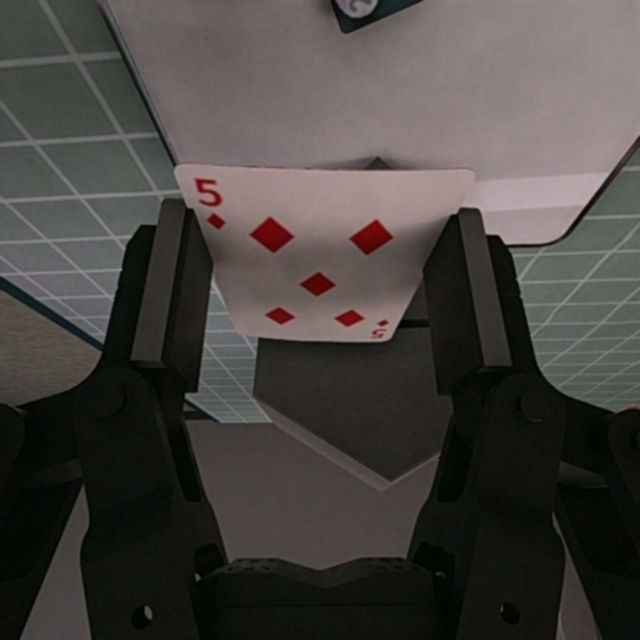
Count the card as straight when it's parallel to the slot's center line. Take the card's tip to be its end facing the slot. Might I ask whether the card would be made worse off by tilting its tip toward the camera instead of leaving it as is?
No
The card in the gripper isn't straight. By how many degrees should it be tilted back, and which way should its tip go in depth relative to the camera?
1.7°, tip toward the camera
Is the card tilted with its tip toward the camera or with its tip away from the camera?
It's tilted 1.7° with its tip away from the camera.
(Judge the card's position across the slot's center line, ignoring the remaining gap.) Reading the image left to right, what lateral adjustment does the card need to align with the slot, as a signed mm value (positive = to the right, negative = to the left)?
+27.1 mm
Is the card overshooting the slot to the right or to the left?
left
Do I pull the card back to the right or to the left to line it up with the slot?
right
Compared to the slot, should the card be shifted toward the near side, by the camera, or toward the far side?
Toward the far side, 10.7 mm.
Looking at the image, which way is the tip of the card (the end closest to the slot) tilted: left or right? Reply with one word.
left
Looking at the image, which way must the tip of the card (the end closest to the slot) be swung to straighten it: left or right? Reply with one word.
right
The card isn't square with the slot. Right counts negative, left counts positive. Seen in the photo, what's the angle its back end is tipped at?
-6.7°
